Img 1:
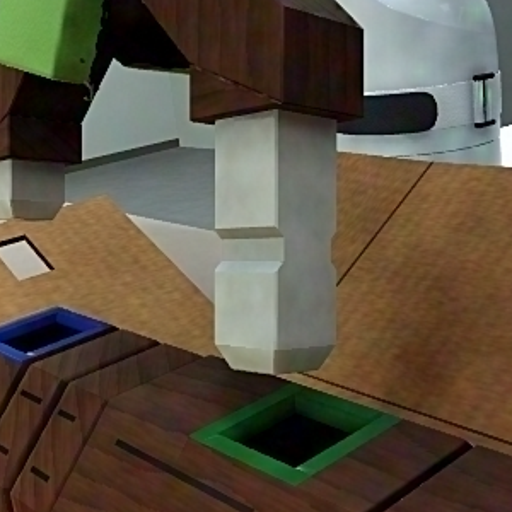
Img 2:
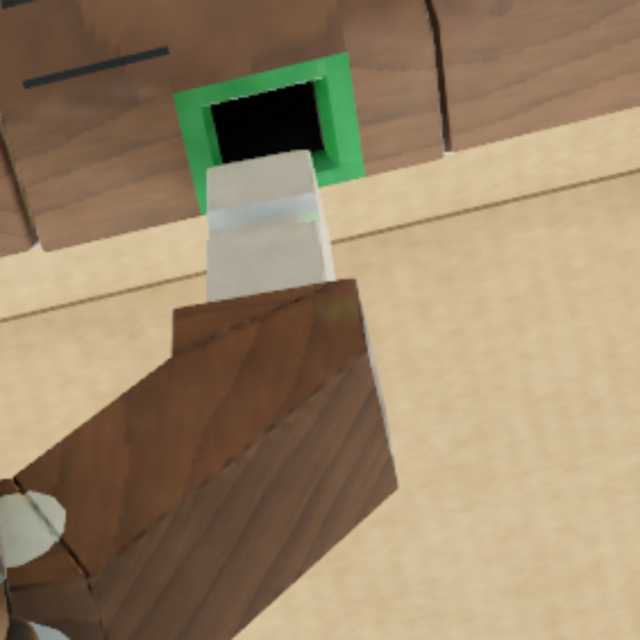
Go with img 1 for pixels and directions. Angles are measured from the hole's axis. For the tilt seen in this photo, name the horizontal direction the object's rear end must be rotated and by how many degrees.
Left, 7°

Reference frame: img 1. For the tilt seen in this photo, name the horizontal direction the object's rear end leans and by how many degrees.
Right, 7°

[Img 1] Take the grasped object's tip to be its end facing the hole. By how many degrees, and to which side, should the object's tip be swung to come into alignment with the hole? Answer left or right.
7 degrees, right

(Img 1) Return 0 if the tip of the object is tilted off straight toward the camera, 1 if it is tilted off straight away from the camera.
0

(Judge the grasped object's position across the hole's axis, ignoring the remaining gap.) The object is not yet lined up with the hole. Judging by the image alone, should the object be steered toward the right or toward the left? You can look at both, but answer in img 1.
Toward the right

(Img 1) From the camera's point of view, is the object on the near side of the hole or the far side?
The far side.

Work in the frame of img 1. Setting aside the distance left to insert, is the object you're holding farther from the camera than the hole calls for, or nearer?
Farther
